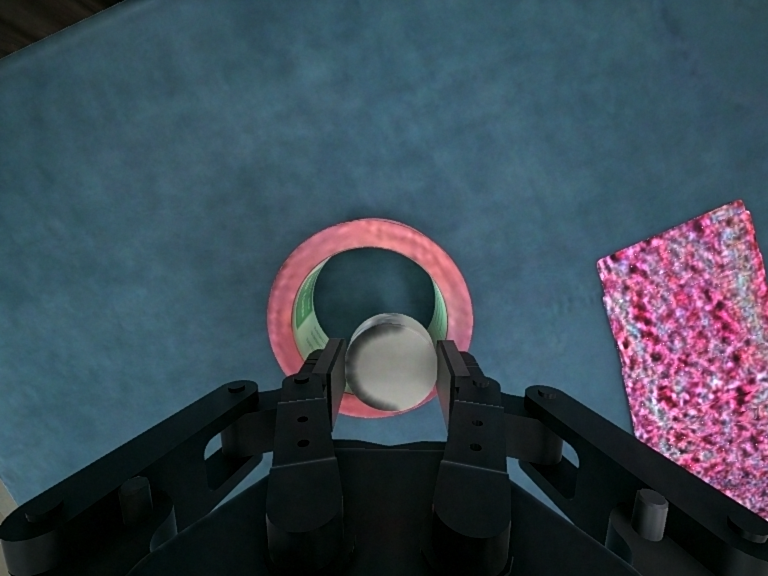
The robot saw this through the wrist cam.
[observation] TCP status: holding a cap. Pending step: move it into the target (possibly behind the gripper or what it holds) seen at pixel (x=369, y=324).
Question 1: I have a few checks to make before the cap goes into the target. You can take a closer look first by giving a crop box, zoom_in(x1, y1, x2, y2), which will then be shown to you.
zoom_in(170, 186, 560, 576)
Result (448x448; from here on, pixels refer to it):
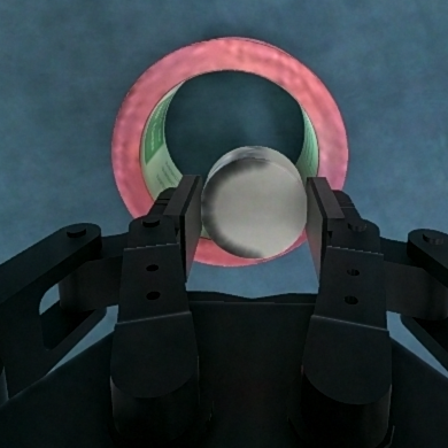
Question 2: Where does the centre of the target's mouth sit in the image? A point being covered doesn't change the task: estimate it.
[228, 159]
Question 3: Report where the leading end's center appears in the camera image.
[254, 192]
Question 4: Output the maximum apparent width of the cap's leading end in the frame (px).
98 px
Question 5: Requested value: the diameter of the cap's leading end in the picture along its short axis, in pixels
92 px
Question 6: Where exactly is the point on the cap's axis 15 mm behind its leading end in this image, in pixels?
[253, 207]
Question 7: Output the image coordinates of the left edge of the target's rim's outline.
[139, 151]
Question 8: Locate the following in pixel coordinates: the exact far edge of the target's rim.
[222, 242]
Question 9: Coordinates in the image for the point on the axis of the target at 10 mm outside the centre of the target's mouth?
[227, 167]
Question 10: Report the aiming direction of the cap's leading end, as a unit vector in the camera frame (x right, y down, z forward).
[0.02, -0.19, 0.98]
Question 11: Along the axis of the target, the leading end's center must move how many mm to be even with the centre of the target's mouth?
4.9 mm
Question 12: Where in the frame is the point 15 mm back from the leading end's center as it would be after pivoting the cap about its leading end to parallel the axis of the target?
[254, 207]
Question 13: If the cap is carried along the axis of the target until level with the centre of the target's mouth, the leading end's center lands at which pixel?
[254, 188]
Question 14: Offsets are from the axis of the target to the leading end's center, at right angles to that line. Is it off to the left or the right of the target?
right
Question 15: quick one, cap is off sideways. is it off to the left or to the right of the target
to the right
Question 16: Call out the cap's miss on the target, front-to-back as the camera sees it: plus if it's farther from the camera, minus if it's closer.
+11.6 mm
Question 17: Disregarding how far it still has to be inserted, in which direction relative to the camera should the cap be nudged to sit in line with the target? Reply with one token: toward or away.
toward
